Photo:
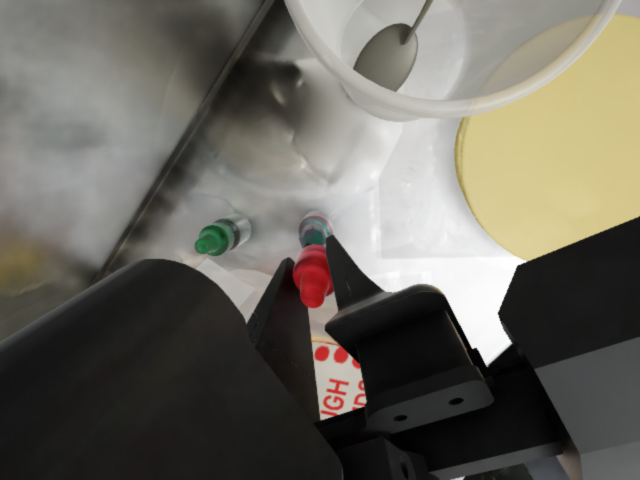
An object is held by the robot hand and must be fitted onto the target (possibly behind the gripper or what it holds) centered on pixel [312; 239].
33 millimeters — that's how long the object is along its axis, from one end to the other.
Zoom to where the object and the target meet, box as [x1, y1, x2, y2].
[270, 190, 390, 310]
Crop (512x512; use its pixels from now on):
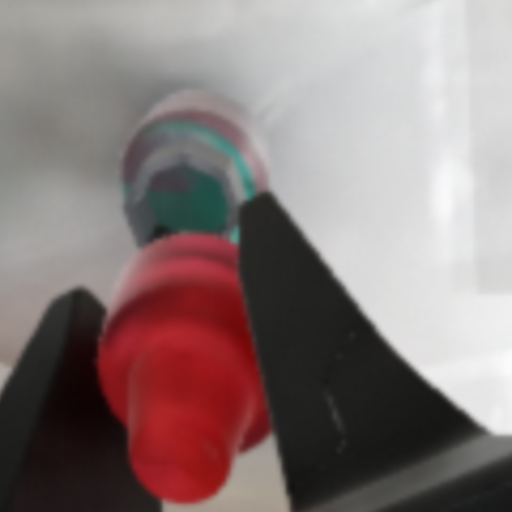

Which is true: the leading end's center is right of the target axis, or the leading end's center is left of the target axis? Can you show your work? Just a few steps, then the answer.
Leading end at x=204, y=314, target at x=181, y=211
Gap along the axis ≈ 34.7 mm
Pushed straight on, it lands at x=225, y=244
Its miss has a component of 43.7 px right
Scale that way ≈ 6.99 px/mm
Offset = 43.7 / 6.99 = 6.3 mm
Final answer: Right

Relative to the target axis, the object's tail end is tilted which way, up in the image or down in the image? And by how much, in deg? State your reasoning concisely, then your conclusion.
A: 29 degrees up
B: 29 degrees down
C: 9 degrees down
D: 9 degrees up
Leading end at x=204, y=314
30 mm back along its center line: x=171, y=451
If it were straight, that would be at x=176, y=405
The difference has a component of 47.0 px down in the image
At about 10.0 px/mm, that's 47.0 / 10.0 = 4.7 mm
Its tail end leans asin(4.7 / 30) = 9° that way, so its leading end points up in the image
Final answer: C

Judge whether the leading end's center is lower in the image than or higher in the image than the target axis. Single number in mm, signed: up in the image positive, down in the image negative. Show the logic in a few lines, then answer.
Leading end at x=204, y=314, target at x=181, y=211
Gap along the axis ≈ 34.7 mm
Pushed straight on, it lands at x=225, y=244
Its miss has a component of 32.1 px down in the image
Scale that way ≈ 6.84 px/mm
Offset = 32.1 / 6.84 = 4.7 mm
Final answer: -4.7

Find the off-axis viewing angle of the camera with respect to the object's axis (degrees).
26

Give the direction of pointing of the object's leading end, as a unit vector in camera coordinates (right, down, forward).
[0.10, -0.36, 0.93]
